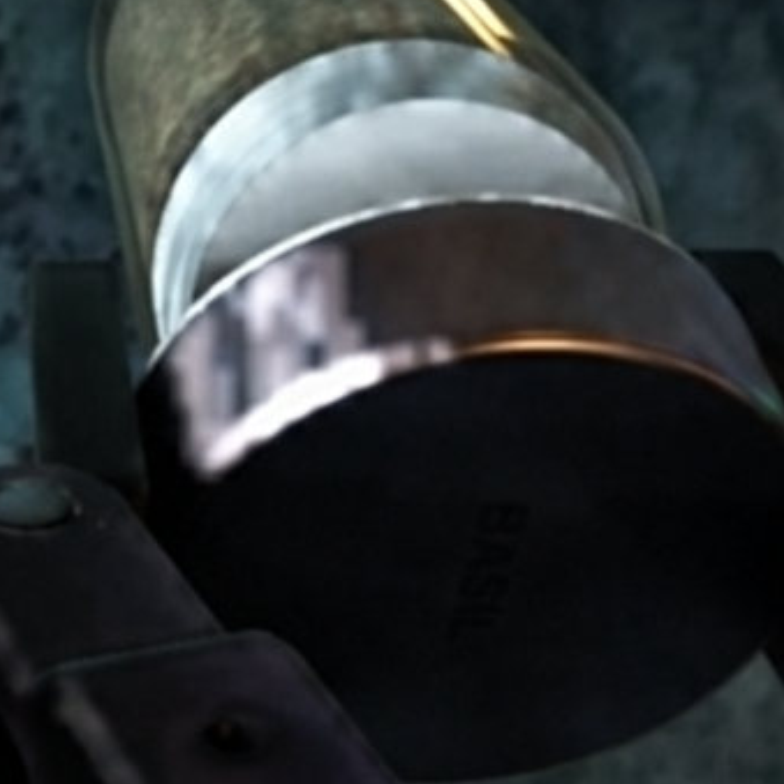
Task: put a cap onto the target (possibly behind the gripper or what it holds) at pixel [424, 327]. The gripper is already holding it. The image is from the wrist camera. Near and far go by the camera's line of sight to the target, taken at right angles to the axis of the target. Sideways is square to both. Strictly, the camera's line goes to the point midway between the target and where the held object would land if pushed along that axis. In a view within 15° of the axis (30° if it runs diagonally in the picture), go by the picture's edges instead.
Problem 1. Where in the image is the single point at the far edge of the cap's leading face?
(532, 615)
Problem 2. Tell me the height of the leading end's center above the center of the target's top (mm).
17.5 mm
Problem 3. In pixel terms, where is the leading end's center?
(432, 434)
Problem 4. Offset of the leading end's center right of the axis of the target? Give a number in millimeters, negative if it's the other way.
-2.8
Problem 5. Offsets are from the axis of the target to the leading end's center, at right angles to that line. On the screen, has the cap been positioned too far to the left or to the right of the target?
It has been positioned too far to the left.
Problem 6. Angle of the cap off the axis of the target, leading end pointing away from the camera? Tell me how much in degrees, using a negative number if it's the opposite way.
-19
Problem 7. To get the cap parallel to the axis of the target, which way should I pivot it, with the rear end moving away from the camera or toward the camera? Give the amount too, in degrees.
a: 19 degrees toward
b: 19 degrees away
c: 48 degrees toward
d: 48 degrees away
a
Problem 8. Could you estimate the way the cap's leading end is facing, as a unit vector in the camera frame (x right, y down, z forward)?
[-0.03, -0.60, 0.80]
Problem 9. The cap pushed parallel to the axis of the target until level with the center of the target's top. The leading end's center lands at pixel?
(388, 337)
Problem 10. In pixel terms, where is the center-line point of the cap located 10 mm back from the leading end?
(464, 542)
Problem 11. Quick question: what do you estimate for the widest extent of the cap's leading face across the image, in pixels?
640 px
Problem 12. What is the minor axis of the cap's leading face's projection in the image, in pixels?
439 px
